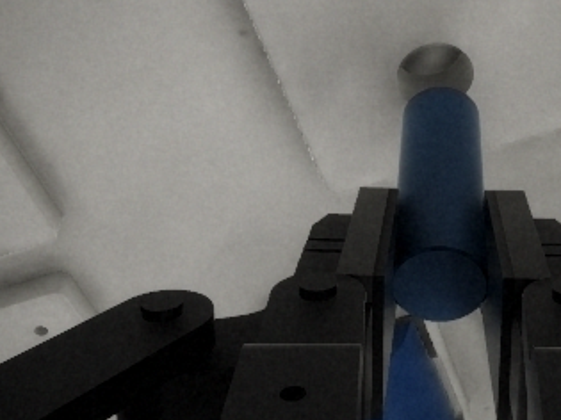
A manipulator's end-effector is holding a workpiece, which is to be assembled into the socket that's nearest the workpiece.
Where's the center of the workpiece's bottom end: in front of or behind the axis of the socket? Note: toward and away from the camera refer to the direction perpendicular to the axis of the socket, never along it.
behind
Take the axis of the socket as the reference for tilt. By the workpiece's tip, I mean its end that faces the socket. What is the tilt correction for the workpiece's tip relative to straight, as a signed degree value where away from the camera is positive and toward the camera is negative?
-5°
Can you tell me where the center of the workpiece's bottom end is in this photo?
(441, 118)
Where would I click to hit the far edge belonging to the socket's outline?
(442, 107)
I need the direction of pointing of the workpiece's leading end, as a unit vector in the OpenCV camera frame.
[0.01, -0.47, 0.88]
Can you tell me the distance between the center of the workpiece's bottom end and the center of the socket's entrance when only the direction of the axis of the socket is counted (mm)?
12.4 mm
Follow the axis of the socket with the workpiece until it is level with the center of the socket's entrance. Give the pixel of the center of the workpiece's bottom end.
(433, 85)
